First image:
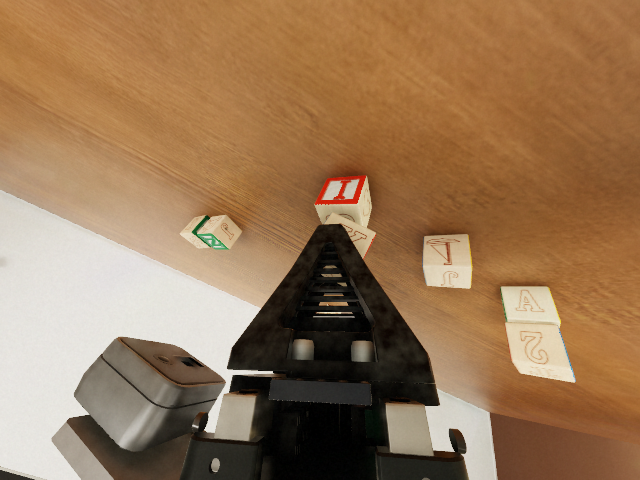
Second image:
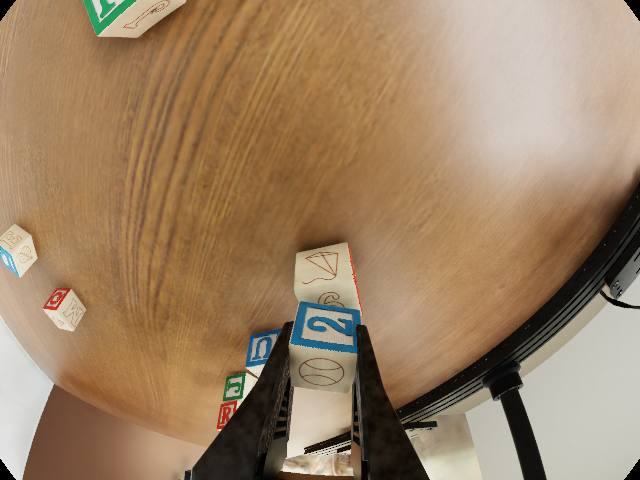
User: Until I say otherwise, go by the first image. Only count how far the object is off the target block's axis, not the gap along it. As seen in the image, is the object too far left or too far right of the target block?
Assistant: Too far right
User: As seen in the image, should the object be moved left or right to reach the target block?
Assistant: Left
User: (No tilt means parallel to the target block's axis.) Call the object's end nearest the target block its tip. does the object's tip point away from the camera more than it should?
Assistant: no
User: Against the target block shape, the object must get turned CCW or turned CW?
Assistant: CCW
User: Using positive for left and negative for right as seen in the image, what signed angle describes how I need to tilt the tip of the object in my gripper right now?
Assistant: 11°
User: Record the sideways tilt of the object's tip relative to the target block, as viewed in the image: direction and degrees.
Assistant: Right, 11°
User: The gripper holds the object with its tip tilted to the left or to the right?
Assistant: The tip is tilted to the right.
